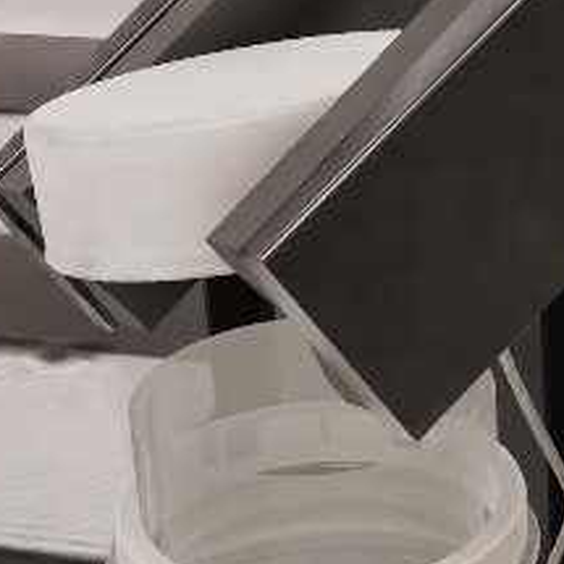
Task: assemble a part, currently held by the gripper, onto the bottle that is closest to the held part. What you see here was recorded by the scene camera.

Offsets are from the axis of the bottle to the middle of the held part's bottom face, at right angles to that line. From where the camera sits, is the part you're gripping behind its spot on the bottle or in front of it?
In front

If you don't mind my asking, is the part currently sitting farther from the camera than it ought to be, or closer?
closer

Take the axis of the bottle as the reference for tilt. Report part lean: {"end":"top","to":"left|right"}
{"end":"top","to":"left"}

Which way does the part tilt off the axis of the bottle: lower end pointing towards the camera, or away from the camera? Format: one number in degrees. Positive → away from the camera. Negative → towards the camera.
-10

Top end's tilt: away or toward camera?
away
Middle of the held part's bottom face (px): [270, 214]
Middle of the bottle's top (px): [312, 393]
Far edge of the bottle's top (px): [305, 315]
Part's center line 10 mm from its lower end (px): [249, 106]
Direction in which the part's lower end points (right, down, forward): [0.16, 0.95, 0.27]
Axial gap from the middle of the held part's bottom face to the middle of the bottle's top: 19 mm
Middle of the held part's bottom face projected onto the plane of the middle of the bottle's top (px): [285, 403]
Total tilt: 12 deg
